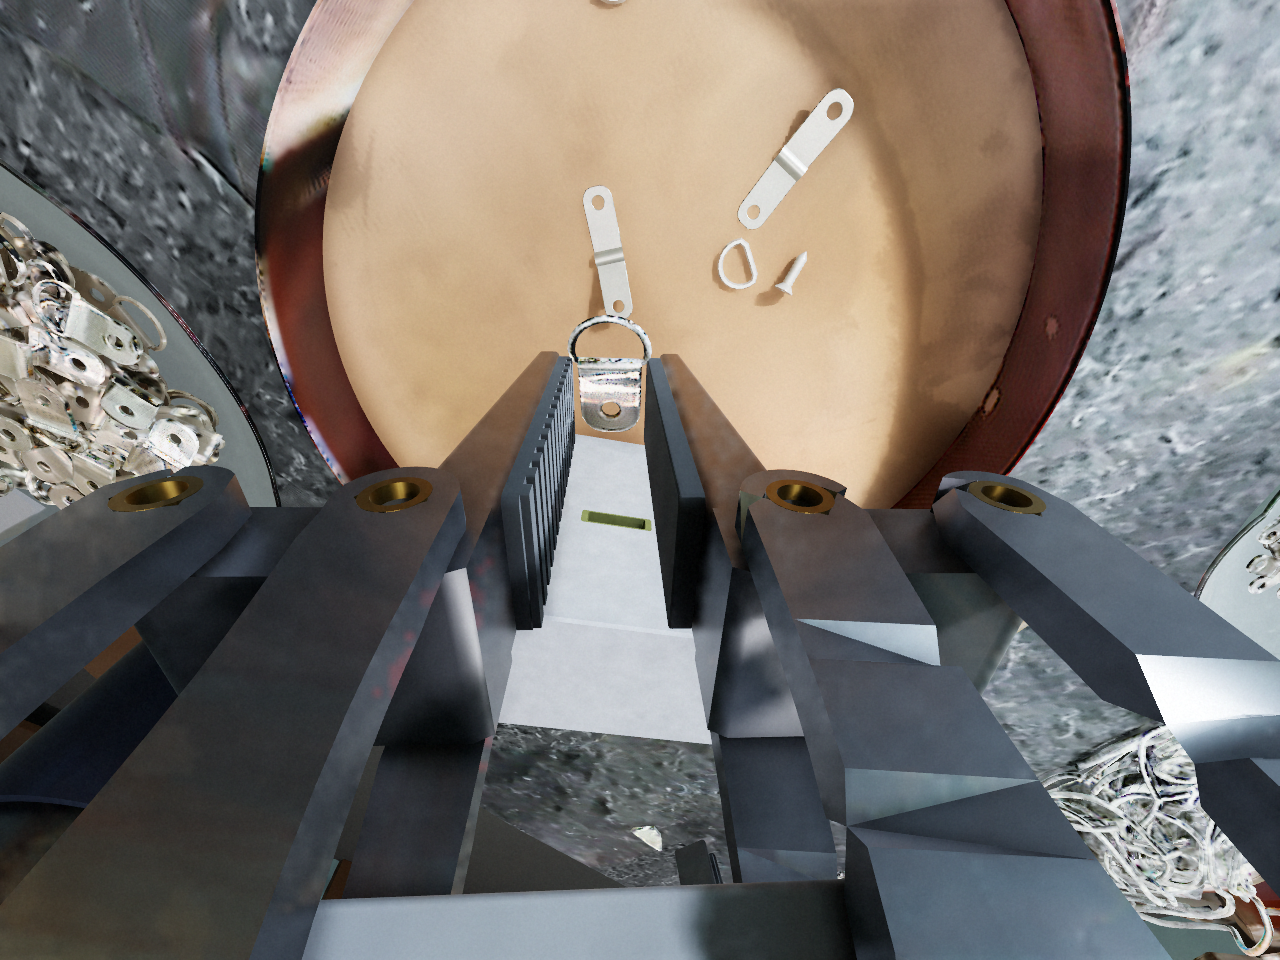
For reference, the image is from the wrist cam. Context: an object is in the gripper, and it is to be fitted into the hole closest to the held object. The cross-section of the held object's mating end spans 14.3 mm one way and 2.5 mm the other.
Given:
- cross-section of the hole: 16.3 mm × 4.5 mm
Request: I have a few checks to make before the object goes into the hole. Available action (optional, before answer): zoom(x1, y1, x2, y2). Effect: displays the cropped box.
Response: zoom(460, 320, 790, 650)
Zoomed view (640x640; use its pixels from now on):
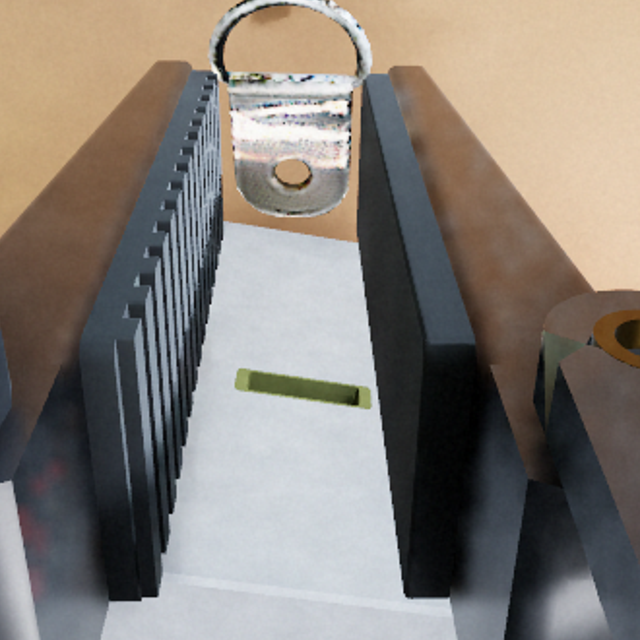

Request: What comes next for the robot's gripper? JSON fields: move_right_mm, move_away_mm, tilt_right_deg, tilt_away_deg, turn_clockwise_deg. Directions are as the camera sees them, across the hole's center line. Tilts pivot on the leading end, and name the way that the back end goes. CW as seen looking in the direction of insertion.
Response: {"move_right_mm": 5.7, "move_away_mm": 0.0, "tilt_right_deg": 8, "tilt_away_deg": 14, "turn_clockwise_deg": 0}

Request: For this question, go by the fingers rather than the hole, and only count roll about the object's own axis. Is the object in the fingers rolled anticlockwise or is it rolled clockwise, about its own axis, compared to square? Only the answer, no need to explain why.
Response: clockwise

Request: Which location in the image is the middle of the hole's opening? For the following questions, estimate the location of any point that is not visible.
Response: [304, 388]

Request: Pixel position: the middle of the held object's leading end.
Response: [293, 215]

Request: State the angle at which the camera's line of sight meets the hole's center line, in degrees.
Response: 54°

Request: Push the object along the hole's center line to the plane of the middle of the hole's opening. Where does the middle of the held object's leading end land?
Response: [264, 381]

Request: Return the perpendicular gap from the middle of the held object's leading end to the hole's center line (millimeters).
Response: 5.7 mm
